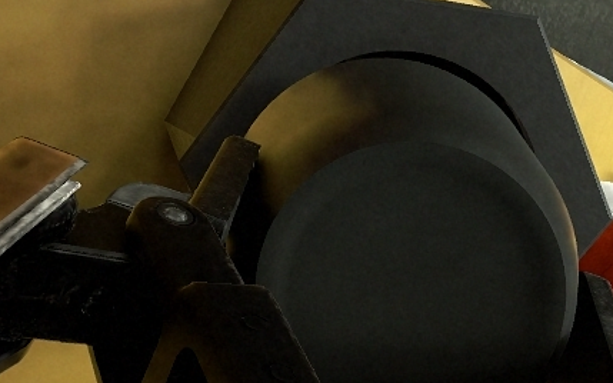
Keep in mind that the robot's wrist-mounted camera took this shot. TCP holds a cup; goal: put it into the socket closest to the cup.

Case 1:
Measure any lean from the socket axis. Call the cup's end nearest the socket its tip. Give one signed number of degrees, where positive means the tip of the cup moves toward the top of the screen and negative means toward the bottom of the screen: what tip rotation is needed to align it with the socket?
4
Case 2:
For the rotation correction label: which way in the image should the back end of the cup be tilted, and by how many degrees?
Left, 3°
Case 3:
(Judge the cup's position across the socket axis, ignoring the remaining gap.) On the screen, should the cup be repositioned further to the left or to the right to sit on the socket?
It should be repositioned further to the right.
